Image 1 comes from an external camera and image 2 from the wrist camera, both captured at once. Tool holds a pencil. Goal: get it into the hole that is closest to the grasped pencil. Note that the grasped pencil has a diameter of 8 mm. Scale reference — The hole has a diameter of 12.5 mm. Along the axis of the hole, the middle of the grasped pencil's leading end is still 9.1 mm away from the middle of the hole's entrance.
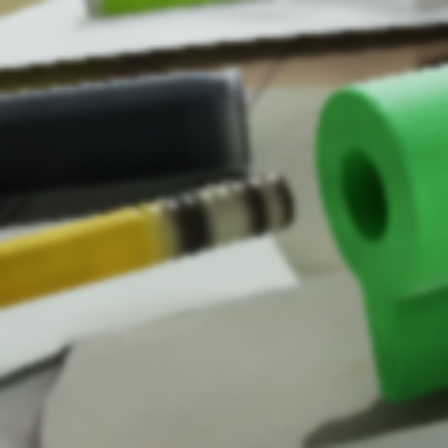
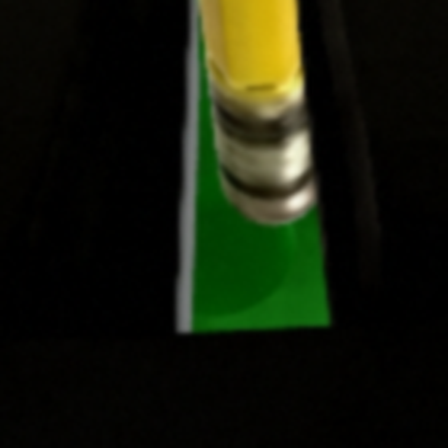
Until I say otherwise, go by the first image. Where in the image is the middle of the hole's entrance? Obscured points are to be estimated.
(363, 195)

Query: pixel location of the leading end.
(282, 199)

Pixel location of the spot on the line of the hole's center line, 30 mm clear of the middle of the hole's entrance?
(142, 252)

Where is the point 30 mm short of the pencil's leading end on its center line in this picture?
(58, 260)

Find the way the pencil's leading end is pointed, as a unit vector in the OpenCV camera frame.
[0.92, -0.25, 0.31]

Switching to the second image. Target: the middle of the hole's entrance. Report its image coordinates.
(216, 244)

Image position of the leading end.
(272, 183)

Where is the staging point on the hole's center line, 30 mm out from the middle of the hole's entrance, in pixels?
(188, 37)

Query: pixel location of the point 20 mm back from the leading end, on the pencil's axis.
(258, 37)

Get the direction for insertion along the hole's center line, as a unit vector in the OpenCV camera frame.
[0.06, 0.63, 0.77]

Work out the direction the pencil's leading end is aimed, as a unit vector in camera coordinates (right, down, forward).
[0.06, 0.65, 0.76]

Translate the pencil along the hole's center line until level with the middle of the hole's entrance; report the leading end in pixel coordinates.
(278, 242)

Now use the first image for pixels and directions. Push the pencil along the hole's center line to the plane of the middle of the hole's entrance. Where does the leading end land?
(345, 183)

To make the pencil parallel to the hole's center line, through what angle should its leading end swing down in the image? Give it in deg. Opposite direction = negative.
1

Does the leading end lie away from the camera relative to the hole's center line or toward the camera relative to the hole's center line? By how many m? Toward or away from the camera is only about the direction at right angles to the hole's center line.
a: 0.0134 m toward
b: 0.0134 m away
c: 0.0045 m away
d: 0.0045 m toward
c

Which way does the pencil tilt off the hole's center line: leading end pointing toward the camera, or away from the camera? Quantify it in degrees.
toward, 1°

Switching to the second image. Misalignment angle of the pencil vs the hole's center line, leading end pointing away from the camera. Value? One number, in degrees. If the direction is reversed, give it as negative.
-1

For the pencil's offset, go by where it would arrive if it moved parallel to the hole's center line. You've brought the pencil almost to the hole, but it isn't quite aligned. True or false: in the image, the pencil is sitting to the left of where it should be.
False

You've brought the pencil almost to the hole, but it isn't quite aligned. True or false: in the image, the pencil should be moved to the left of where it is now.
True
